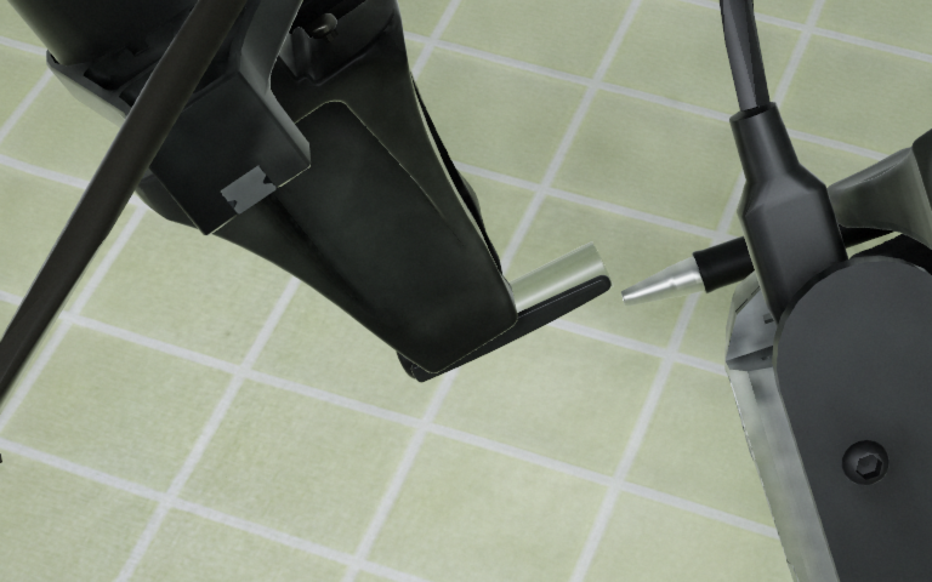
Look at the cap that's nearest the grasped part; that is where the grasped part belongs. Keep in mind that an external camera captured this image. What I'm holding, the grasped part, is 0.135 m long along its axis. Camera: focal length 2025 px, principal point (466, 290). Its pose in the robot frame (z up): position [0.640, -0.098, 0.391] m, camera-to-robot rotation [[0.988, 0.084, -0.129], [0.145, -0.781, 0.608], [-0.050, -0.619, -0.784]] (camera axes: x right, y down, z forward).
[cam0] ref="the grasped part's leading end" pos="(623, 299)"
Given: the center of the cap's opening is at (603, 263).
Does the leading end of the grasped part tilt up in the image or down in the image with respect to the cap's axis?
Up
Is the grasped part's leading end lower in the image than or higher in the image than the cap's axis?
Lower
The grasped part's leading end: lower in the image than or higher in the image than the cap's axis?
Lower
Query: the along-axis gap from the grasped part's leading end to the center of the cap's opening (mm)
1 mm
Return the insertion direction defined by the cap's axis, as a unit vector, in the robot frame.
[-0.86, -0.42, -0.30]
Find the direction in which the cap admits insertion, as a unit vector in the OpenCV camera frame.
[-0.89, 0.44, 0.09]
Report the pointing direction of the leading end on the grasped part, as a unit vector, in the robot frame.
[-0.91, -0.36, -0.19]
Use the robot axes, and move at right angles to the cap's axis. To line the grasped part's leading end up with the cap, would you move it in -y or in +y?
+y
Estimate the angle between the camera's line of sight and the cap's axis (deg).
88.6°
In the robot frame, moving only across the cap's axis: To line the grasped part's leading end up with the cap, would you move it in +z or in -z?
+z
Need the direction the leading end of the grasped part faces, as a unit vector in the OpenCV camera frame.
[-0.95, 0.32, 0.05]
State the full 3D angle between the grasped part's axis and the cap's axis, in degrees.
7.7°
